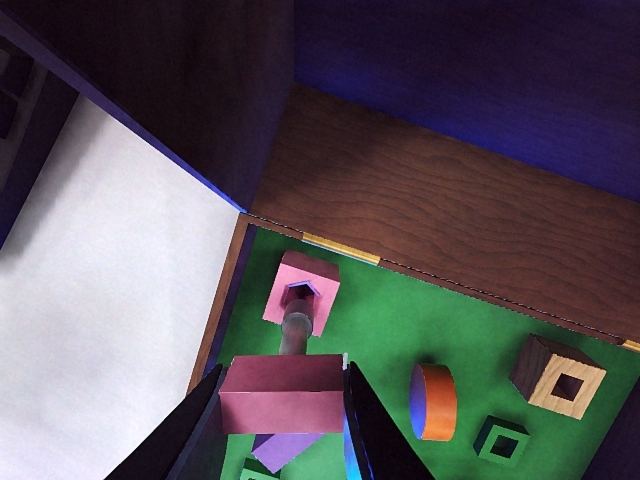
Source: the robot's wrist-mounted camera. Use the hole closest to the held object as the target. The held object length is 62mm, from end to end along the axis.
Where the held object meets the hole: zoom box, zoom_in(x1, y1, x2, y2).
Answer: zoom_in(220, 260, 350, 390)
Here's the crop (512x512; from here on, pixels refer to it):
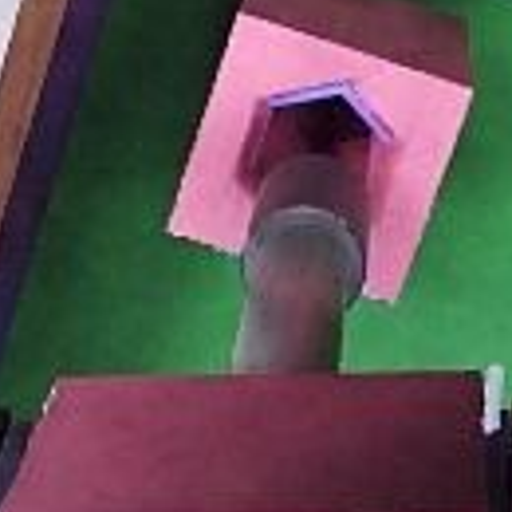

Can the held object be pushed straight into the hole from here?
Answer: Yes. It's lined up and straight, so guide it straight in.

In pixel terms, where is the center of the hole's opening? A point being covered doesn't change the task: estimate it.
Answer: (318, 162)

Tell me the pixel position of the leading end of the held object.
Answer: (313, 207)

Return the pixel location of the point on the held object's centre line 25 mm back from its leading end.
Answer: (293, 323)

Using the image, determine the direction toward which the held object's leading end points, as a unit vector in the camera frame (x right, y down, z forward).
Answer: [0.02, -0.21, 0.98]

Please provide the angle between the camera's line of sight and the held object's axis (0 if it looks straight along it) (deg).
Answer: 23

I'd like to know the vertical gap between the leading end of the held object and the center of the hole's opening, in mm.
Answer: 12

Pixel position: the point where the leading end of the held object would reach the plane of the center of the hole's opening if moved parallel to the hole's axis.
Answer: (321, 163)

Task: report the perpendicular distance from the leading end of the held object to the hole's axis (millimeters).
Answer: 0
